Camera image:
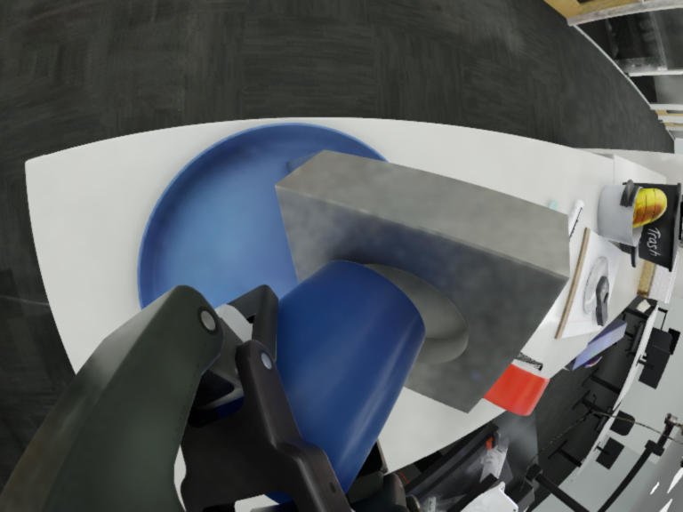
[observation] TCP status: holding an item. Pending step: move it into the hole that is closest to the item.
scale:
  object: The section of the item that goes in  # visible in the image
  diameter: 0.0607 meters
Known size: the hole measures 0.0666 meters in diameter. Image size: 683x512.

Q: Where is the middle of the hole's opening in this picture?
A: (397, 320)
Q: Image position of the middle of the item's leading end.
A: (369, 307)
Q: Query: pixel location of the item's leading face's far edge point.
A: (358, 330)
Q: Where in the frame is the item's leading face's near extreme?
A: (385, 274)
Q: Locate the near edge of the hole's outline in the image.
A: (425, 280)
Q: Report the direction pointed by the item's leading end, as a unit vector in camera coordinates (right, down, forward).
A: [0.58, -0.62, 0.53]
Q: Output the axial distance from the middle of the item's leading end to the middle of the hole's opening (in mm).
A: 2.5 mm
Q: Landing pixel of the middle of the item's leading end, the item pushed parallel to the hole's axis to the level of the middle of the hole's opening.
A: (372, 303)
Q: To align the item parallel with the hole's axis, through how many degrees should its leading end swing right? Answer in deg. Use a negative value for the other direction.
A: -4
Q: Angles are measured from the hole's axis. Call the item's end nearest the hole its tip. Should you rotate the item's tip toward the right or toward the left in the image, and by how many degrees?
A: Toward the left, 4°
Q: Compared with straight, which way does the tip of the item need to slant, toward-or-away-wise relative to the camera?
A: Away from the camera
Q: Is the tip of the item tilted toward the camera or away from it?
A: toward
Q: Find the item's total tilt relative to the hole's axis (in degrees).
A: 5°
